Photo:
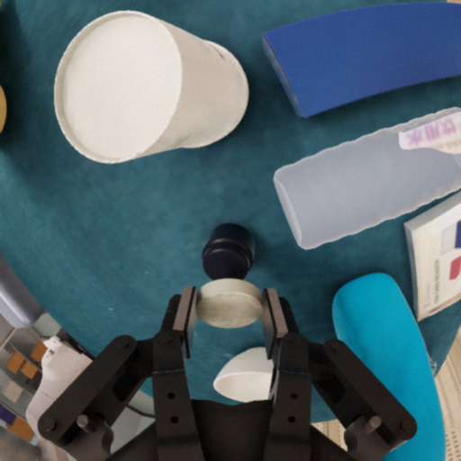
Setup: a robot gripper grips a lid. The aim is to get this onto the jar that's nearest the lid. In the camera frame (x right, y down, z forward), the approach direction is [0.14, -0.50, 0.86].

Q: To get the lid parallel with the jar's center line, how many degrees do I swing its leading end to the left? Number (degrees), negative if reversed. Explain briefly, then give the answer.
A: Leading end at x=229, y=298
10 mm back along its center line: x=229, y=312
If it were straight, that would be at x=226, y=311
The difference has a component of 2.9 px to the right
At about 1.72 px/mm, that's 2.9 / 1.72 = 1.7 mm
Its back end leans asin(1.7 / 10) = 10° that way, so its leading end points to the left
So: -10

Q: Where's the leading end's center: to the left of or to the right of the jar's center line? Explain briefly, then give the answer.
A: Leading end at x=229, y=298, jar at x=224, y=268
Gap along the axis ≈ 32.6 mm
Pushed straight on, it lands at x=235, y=266
Its miss has a component of 10.0 px to the right
Scale that way ≈ 1.38 px/mm
Offset = 10.0 / 1.38 = 7.2 mm
So: Right

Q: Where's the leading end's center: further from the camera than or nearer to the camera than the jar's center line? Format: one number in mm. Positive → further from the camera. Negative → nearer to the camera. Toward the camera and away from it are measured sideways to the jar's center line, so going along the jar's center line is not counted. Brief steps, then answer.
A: Leading end at x=229, y=298, jar at x=224, y=268
Gap along the axis ≈ 32.6 mm
Pushed straight on, it lands at x=235, y=266
Its miss has a component of 4.7 px nearer to the camera
Scale that way ≈ 1.05 px/mm
Offset = 4.7 / 1.05 = 4.5 mm
So: -4.5

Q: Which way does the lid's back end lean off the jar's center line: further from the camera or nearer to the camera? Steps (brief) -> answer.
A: If it were straight, the lid would be seen about 48° from end-on
It's seen about 55° from end-on
Its back end leans 55 - 48 = 7° further from the camera, so its leading end points nearer to the camera
So: Further

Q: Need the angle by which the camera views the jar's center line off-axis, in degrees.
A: 40

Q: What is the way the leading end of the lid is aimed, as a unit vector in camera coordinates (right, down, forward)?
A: [-0.01, -0.61, 0.79]

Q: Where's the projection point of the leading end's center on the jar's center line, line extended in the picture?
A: x=216, y=300
